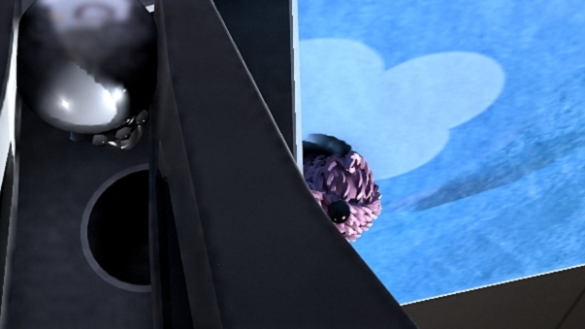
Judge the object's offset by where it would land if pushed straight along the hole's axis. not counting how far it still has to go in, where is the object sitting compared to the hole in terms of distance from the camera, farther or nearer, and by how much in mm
nearer, 2.7 mm
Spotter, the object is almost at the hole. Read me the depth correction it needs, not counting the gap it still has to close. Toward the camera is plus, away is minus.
-2.7 mm
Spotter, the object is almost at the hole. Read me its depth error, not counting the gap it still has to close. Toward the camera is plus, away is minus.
+2.7 mm
